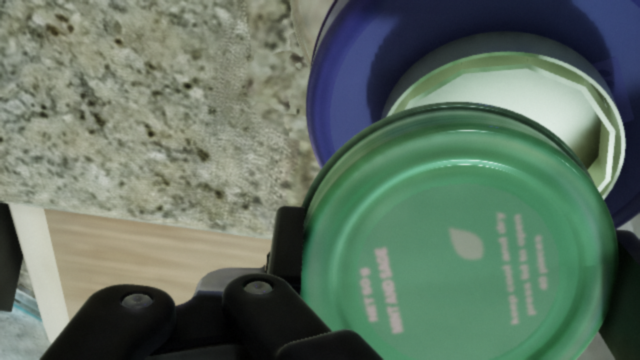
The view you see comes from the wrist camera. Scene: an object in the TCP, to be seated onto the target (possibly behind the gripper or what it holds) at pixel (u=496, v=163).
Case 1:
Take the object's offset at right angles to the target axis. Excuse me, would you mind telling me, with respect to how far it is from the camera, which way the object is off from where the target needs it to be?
Too near the camera
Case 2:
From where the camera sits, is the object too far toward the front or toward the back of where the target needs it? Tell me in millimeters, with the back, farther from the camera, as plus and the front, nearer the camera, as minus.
-4.5 mm
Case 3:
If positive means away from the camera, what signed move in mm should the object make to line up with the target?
+4.5 mm
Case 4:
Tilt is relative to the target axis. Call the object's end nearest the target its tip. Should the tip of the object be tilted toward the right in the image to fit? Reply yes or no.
yes
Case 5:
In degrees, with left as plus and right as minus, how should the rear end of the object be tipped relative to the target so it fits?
+9°
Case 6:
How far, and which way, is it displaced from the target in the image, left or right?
13.6 mm left
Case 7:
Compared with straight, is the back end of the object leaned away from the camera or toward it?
Toward the camera
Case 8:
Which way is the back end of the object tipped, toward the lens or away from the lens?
Toward the lens
